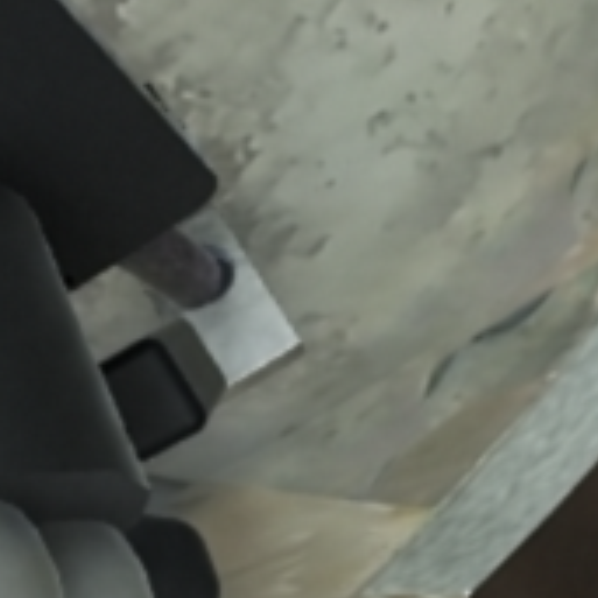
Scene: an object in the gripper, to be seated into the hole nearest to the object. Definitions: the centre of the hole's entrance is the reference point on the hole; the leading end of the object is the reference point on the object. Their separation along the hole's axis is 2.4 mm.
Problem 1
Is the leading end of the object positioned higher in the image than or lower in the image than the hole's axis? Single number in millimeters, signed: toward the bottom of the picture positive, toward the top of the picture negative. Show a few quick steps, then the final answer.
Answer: Leading end at (193,281), hole at (202,273)
Gap along the axis ≈ 2.4 mm
Pushed straight in, it lands at (194,282)
Its miss has a component of 7.4 px toward the bottom of the picture
Scale that way ≈ 2.27 px/mm
Offset = 7.4 / 2.27 = 3.3 mm
Final answer: +3.3

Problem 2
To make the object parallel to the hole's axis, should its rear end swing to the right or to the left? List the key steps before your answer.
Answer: Leading end at (193,281)
30 mm back along its center line: (164,257)
If it were straight, that would be at (177,258)
The difference has a component of 12.7 px to the left
At about 2.59 px/mm, that's 12.7 / 2.59 = 4.9 mm
Its rear end leans asin(4.9 / 30) = 9° that way, so its leading end points to the right
Final answer: right

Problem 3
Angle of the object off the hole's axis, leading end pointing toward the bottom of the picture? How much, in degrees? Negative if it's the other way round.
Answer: +3
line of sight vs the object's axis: 29°
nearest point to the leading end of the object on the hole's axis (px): (200,272)
